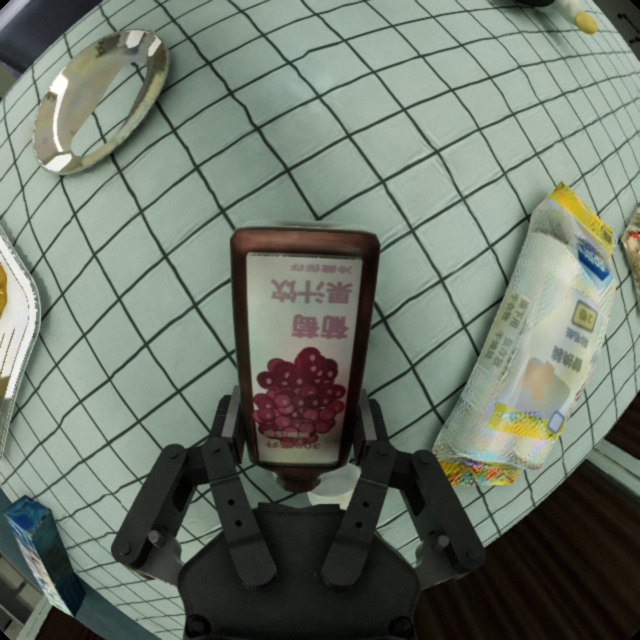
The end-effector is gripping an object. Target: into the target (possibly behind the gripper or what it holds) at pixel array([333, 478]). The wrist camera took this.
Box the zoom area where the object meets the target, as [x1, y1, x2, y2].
[170, 290, 400, 520]
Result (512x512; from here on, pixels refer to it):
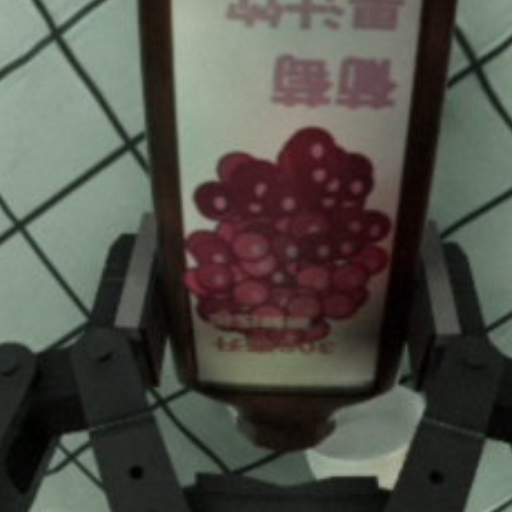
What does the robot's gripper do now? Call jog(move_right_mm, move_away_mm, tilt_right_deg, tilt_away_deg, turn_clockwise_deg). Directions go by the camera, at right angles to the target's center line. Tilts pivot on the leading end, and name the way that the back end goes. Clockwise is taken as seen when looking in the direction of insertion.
jog(21.2, -4.7, -11, 18, 0)
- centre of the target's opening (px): [363, 419]
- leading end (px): [285, 409]
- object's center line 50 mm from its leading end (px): [287, 287]
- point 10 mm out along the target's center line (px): [357, 392]
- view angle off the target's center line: 52 deg
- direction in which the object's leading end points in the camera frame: [-0.05, 0.91, 0.41]
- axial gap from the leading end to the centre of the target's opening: 6.3 mm
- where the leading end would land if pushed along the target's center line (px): [290, 425]
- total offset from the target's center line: 21.7 mm
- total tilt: 20 deg
